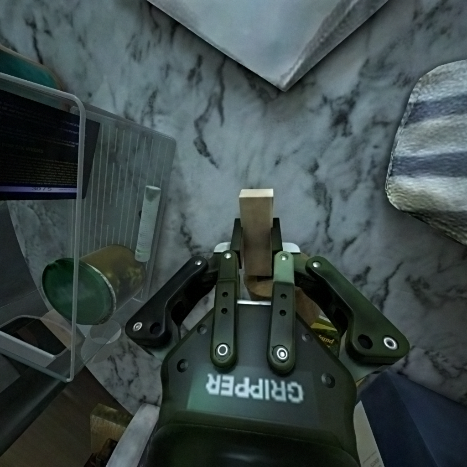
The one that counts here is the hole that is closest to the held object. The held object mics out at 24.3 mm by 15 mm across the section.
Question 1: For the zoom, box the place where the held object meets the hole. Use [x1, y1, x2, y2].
[180, 180, 310, 310]
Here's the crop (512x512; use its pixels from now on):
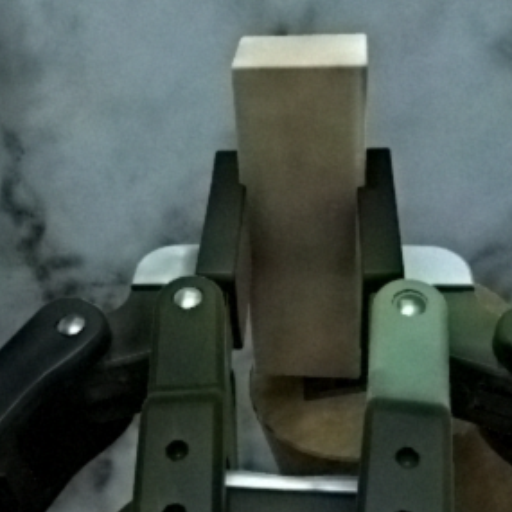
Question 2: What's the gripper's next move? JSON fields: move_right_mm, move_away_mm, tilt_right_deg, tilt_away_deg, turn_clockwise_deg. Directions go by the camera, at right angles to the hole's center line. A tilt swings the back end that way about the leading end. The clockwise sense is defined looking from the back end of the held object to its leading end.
{"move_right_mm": 16.2, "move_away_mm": 0.3, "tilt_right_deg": -14, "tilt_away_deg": 6, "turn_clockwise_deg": -2}
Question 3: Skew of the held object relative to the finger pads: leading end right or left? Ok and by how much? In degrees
0 deg
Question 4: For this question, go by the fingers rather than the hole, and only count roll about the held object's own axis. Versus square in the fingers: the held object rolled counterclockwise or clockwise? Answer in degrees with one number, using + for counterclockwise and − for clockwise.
-2
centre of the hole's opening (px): (379, 352)
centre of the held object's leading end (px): (308, 354)
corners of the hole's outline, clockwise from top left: (319, 336), (437, 314), (448, 370), (318, 392)
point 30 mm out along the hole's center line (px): (347, 250)
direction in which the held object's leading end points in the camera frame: [0.08, 0.84, 0.54]
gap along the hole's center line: 6 mm
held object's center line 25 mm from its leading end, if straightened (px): (277, 270)
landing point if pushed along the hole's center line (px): (314, 372)
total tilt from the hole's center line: 15 deg
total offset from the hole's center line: 16 mm
